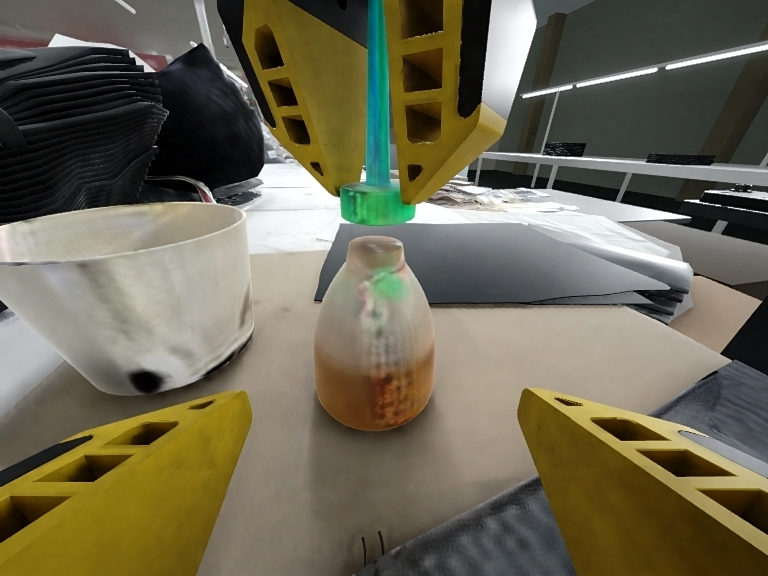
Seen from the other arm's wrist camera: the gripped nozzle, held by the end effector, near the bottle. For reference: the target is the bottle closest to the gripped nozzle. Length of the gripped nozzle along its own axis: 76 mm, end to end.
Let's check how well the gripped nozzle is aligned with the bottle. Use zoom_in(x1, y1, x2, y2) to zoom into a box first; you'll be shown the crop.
zoom_in(180, 40, 540, 400)
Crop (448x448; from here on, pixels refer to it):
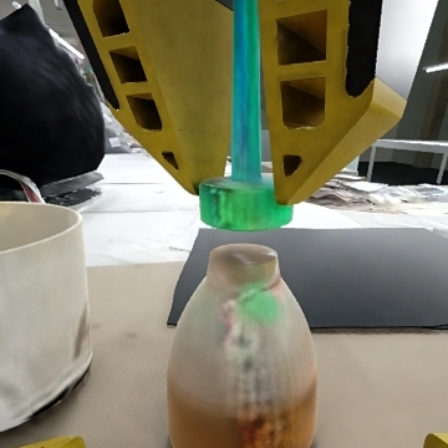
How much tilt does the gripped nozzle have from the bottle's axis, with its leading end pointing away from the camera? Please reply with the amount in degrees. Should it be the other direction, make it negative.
1
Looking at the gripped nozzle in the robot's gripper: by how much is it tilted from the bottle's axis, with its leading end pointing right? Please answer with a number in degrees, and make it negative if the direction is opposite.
1
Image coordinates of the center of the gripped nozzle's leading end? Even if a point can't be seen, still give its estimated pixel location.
(246, 219)
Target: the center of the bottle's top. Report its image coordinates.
(243, 253)
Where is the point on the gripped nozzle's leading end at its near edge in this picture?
(246, 232)
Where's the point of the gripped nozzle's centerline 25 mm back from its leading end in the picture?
(246, 138)
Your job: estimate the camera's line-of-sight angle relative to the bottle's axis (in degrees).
71
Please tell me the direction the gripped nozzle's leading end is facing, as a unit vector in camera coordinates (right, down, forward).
[0.00, 0.87, 0.49]
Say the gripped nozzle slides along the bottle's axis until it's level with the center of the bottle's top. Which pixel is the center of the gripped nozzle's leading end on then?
(246, 252)
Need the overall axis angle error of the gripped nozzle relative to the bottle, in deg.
2
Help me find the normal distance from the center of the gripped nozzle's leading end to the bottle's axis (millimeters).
2
